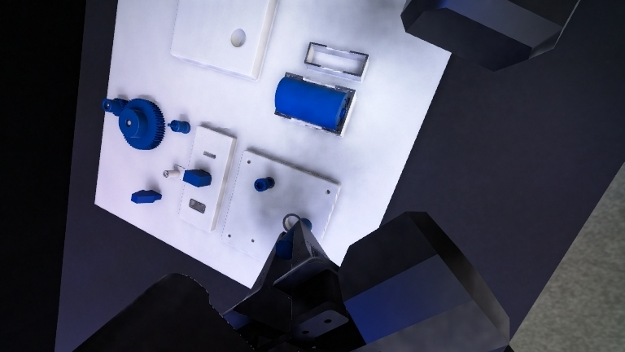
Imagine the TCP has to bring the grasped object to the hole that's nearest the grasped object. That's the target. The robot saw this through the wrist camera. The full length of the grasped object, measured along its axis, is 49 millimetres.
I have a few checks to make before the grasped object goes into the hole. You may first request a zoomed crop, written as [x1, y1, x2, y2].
[260, 190, 360, 290]
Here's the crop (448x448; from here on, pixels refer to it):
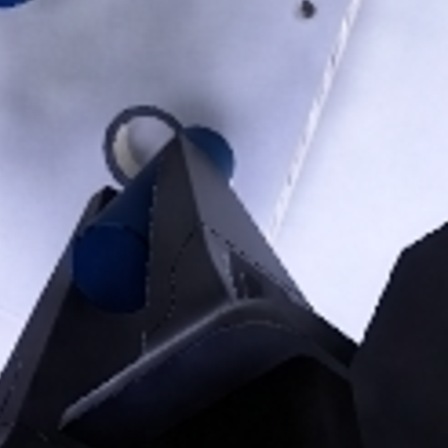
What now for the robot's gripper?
Move the grasped object 14.6 mm to the left and 1.6 mm toward the bottom of the picture. Then push it straight in.
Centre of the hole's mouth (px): (147, 152)
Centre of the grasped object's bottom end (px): (200, 160)
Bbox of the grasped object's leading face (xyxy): [166, 124, 235, 194]
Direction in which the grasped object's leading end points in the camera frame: [0.25, -0.12, 0.96]
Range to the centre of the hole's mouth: 20.6 cm
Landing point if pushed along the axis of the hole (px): (207, 151)
